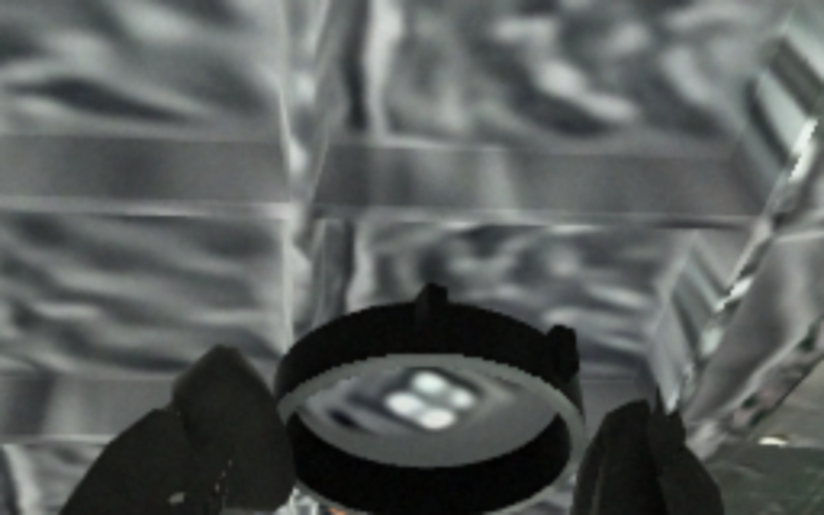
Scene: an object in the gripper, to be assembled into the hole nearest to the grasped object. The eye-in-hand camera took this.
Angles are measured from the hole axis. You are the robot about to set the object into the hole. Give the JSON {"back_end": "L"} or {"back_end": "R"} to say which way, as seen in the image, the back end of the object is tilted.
{"back_end": "L"}

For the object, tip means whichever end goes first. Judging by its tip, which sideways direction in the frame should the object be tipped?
Left

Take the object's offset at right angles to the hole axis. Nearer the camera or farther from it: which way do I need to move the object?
Farther from it.

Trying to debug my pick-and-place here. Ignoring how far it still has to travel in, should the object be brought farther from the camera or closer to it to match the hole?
Farther

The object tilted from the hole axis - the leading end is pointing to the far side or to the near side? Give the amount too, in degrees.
1° to the near side

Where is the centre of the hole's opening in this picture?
(508, 342)

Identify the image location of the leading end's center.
(426, 384)

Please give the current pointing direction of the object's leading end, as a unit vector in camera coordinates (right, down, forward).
[0.01, -0.72, 0.69]

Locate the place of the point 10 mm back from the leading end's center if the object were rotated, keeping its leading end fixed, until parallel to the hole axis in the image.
(431, 439)

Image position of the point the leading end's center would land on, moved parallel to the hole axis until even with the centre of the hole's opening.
(422, 330)
